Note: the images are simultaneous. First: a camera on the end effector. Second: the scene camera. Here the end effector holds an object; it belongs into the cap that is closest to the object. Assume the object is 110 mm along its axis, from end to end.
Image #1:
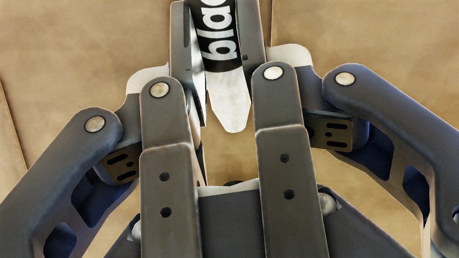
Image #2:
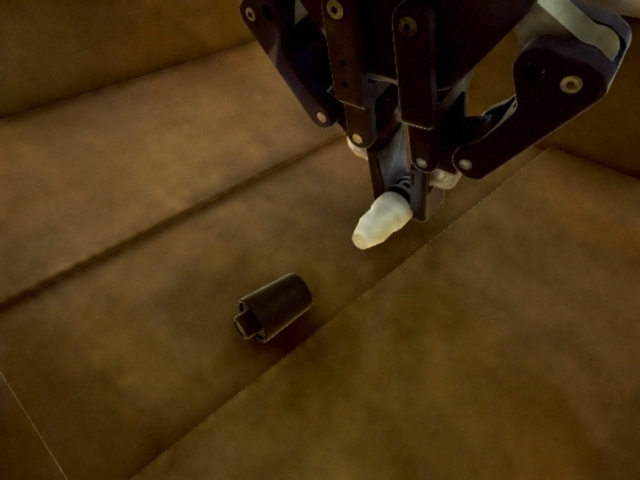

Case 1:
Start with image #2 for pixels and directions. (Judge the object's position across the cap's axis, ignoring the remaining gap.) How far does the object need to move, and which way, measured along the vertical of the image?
3.6 mm toward the bottom
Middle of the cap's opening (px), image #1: (238, 192)
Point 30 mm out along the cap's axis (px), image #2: (355, 254)
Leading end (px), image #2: (359, 241)

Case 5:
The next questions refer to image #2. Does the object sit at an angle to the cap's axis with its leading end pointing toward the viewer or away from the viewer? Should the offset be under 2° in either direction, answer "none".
Toward

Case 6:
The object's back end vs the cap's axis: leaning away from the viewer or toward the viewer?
Away
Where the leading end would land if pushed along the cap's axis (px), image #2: (295, 282)
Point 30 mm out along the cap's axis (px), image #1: (241, 133)
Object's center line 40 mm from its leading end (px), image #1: (218, 28)

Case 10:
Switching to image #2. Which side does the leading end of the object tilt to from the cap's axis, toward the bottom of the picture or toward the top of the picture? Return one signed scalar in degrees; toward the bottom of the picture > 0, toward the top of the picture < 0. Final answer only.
9.1

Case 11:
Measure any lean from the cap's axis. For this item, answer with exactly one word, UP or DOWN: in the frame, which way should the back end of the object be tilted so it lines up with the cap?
DOWN
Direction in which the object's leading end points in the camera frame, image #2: [-0.62, 0.55, -0.56]
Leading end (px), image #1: (235, 126)
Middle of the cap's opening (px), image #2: (300, 290)
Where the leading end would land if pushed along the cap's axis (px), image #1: (231, 196)
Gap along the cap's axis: 35.1 mm

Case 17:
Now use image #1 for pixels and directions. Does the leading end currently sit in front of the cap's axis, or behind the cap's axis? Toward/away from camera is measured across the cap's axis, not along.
In front

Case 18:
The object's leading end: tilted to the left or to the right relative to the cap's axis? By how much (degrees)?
Right, 10.3°

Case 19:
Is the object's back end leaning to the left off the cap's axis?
Yes
